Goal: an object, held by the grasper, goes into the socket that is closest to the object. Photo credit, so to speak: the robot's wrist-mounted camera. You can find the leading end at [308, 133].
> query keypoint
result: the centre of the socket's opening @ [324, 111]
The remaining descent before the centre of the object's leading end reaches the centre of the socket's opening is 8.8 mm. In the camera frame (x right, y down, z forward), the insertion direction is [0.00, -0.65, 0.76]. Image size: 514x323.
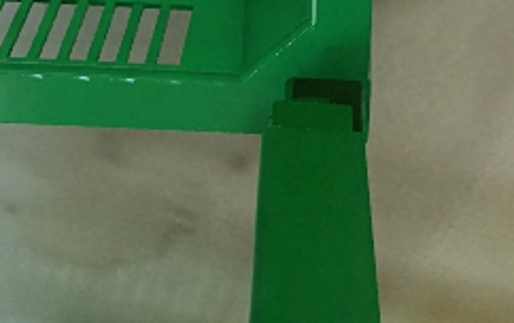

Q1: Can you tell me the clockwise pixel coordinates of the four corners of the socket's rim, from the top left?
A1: [285, 77], [364, 81], [361, 143], [286, 140]
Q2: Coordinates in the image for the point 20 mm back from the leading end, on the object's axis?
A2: [309, 198]
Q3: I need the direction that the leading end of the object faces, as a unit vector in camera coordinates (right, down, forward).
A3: [-0.07, -0.64, 0.76]
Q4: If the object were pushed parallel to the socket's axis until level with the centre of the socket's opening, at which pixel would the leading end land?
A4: [311, 108]
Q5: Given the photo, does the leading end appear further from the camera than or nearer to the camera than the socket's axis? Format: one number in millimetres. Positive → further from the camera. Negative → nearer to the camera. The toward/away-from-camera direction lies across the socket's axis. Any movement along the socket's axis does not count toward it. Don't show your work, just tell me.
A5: 0
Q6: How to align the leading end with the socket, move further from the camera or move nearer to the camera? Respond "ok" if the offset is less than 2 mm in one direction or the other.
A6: ok
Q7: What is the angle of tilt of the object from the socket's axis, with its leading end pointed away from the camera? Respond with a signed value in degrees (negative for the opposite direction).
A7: 1
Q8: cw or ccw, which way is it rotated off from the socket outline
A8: cw
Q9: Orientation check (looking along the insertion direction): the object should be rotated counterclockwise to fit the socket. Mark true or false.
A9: True
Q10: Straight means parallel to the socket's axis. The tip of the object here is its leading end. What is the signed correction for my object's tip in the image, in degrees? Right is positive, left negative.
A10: 4°
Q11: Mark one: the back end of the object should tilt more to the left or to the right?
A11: left
